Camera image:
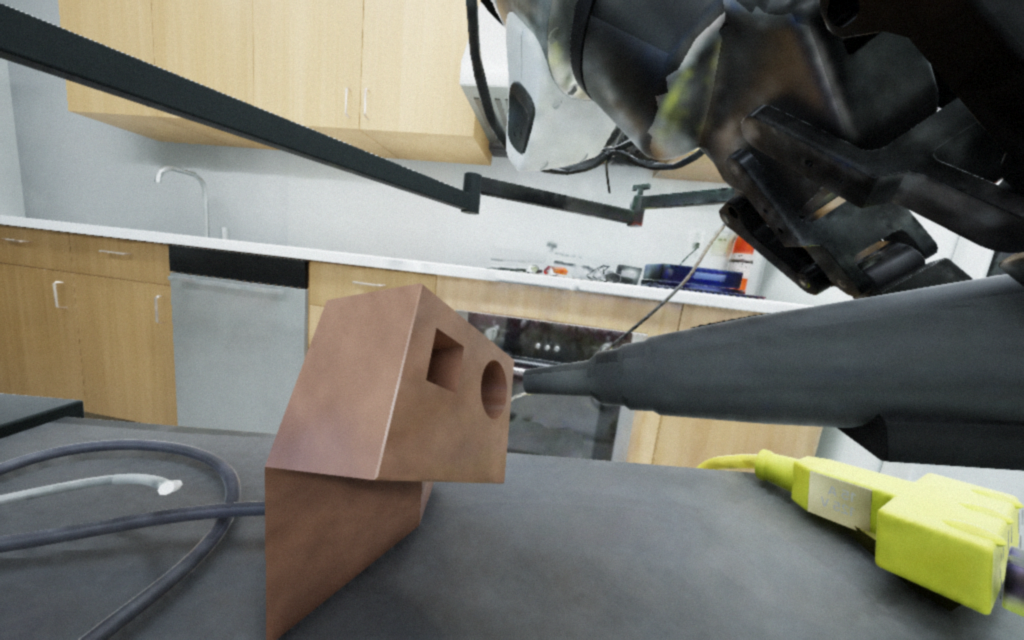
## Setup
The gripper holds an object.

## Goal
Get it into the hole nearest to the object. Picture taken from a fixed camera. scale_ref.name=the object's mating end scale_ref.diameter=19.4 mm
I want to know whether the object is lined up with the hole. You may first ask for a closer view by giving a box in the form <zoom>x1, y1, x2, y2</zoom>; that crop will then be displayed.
<zoom>390, 220, 690, 520</zoom>
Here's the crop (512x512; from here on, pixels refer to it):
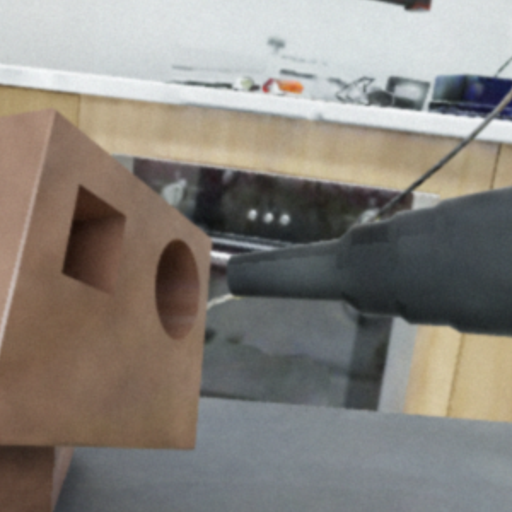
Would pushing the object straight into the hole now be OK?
No. Shift the object 2.8 mm toward the bottom of the picture. Then guide it straight in.
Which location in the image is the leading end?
[234, 275]
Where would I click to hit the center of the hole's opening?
[179, 288]
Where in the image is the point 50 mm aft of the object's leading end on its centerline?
[456, 263]
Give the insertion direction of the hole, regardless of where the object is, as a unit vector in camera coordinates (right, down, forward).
[-0.91, 0.10, 0.39]
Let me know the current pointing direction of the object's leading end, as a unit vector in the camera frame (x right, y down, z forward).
[-0.92, 0.12, 0.38]
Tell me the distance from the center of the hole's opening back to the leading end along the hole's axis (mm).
16.0 mm
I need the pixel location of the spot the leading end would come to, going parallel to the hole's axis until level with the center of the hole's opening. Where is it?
[175, 277]
